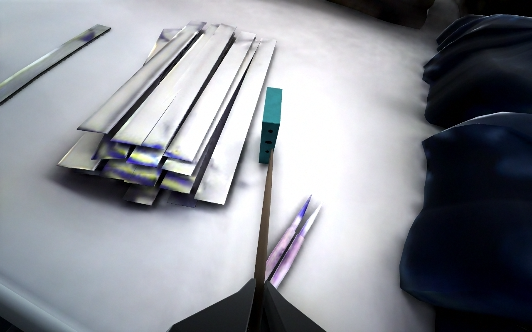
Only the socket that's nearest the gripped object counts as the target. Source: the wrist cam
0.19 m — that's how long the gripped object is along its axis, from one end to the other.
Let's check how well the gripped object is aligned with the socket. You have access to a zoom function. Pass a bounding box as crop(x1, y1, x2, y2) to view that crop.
crop(240, 120, 340, 220)
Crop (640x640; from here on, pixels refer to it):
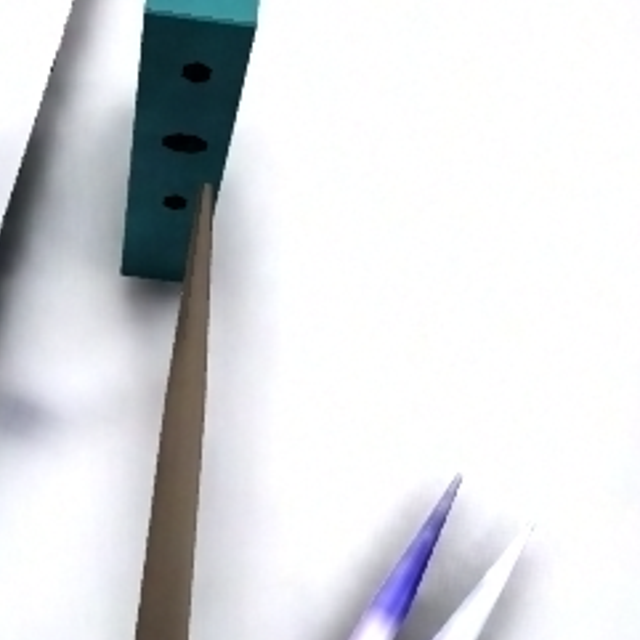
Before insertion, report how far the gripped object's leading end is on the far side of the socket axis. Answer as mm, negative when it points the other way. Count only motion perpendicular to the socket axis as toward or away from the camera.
3
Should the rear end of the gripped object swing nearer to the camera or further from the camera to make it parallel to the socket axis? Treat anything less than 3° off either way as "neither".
neither
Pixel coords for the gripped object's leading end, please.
(206, 188)
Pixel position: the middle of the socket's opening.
(185, 143)
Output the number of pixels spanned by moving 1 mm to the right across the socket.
6.5
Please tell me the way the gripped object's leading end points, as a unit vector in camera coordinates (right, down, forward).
[0.10, -0.88, 0.47]
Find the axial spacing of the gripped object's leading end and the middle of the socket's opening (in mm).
5 mm
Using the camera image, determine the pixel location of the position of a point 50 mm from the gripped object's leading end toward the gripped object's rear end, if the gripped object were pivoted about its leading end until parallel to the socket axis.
(178, 505)
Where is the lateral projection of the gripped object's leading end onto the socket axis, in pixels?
(182, 172)
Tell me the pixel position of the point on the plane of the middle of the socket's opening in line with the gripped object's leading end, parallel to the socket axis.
(208, 159)
